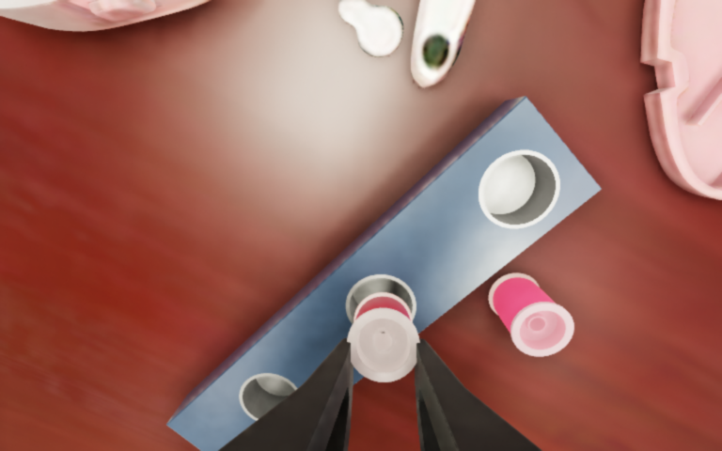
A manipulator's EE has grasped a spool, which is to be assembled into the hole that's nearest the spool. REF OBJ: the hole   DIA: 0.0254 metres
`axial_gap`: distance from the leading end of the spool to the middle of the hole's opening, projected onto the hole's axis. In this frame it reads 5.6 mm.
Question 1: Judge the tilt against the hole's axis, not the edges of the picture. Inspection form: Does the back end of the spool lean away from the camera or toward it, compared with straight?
The back end leans 17° toward the camera.

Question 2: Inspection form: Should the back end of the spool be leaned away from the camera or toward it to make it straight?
The back end should be leaned 17° away from the camera.

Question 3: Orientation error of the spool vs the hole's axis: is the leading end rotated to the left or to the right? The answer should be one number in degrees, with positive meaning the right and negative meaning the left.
0

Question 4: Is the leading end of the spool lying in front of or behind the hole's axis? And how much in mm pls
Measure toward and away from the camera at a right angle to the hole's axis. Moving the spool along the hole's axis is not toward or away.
Behind, 3.0 mm

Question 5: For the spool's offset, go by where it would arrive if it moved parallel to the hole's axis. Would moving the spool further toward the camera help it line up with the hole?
Yes

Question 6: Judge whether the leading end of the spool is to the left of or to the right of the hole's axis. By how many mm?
Right, 0.7 mm

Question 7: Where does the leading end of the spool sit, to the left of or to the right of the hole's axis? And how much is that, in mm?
Right, 0.7 mm

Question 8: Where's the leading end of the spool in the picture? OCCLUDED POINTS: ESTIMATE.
(383, 321)

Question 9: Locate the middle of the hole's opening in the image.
(380, 306)

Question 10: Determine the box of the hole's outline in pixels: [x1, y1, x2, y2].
[349, 277, 412, 334]

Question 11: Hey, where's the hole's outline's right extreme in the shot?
(412, 306)

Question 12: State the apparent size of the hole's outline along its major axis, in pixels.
63 px

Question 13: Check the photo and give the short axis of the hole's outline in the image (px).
56 px

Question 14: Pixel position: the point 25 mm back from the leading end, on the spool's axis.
(383, 342)

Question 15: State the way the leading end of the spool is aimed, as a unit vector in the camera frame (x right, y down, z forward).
[0.06, 0.01, 1.00]

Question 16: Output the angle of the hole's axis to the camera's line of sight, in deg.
30°

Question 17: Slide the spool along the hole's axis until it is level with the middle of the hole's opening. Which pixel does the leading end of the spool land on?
(382, 313)

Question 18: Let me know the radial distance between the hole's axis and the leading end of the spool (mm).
3.1 mm
